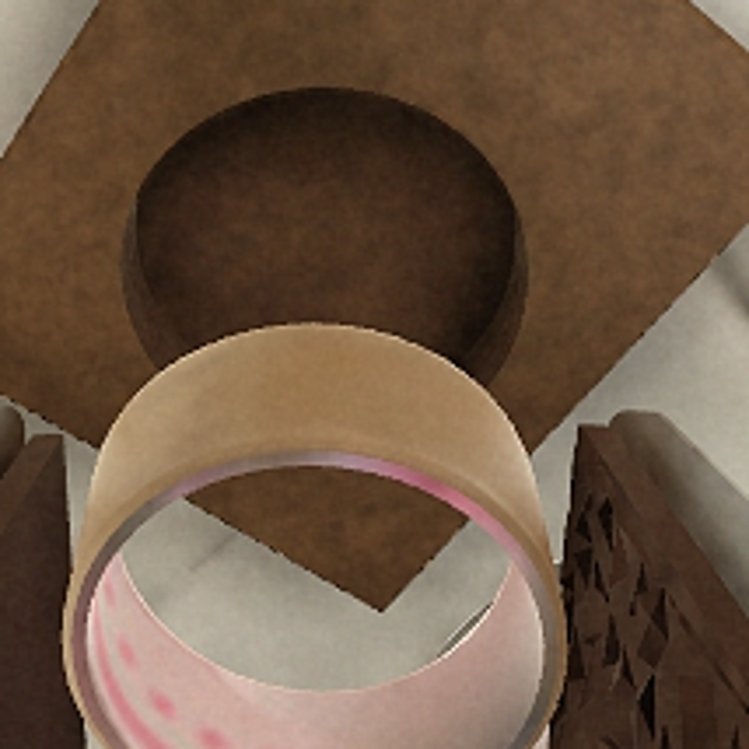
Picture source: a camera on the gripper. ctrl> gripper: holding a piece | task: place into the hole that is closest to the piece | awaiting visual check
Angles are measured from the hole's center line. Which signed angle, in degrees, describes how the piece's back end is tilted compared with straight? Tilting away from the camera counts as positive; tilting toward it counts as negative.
-4°
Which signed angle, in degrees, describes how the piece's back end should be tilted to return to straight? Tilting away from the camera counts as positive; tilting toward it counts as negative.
+4°
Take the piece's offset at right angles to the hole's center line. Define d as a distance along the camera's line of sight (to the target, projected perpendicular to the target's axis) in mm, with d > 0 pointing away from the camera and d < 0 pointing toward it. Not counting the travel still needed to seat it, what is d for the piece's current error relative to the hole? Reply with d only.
4
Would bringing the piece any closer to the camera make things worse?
No
